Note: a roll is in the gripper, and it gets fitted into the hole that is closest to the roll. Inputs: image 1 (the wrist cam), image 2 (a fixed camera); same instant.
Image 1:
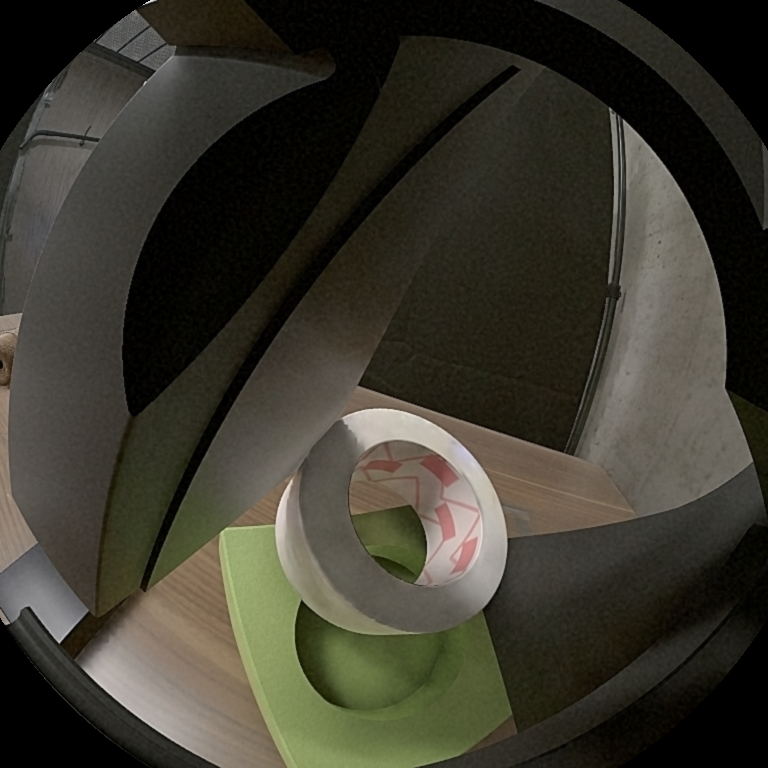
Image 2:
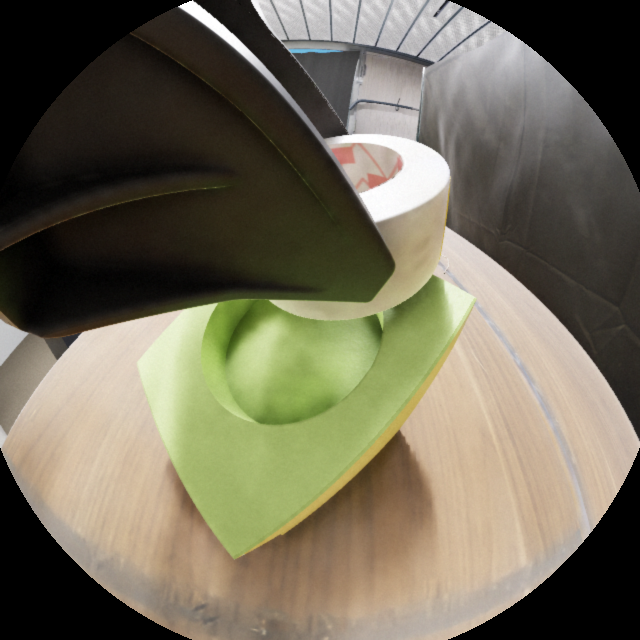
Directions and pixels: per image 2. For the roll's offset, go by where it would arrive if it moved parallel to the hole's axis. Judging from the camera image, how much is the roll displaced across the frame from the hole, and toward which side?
31.0 mm toward the right
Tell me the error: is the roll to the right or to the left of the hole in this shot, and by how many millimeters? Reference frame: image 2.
To the right, 31.0 millimeters
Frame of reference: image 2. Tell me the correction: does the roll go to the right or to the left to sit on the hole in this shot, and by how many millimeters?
To the left, 31.0 millimeters
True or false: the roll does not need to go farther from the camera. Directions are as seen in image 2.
True
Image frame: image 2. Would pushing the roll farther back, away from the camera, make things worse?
Yes
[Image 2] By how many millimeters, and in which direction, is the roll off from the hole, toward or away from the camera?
15.7 mm away from the camera
